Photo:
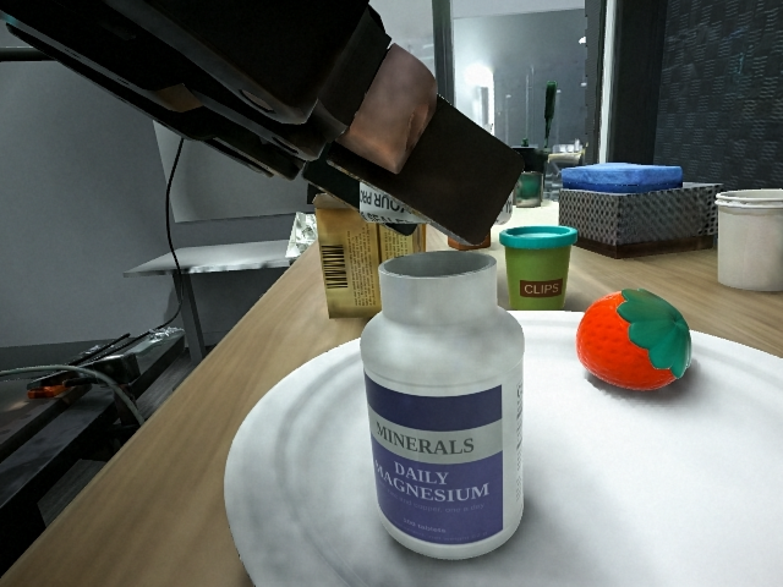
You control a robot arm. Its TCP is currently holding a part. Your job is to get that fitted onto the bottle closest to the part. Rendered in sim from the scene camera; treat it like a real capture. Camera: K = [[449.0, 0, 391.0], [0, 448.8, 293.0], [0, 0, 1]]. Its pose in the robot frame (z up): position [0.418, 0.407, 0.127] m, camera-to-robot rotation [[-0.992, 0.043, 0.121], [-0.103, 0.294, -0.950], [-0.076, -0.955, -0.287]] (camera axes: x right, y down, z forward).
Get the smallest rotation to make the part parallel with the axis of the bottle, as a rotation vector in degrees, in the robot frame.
[-9, 5, 0]
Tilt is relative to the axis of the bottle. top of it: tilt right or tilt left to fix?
left
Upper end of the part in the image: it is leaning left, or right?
right
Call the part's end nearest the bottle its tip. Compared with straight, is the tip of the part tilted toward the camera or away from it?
The tip is tilted 9° toward the camera.
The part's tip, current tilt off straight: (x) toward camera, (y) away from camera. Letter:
x
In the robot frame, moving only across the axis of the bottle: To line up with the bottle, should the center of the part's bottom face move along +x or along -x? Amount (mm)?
0.0 mm
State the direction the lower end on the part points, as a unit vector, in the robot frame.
[0.08, 0.15, -0.98]
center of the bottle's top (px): (436,262)
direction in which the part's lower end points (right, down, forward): [-0.02, 0.99, 0.15]
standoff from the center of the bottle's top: 10.6 mm
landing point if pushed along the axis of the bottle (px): (436,262)
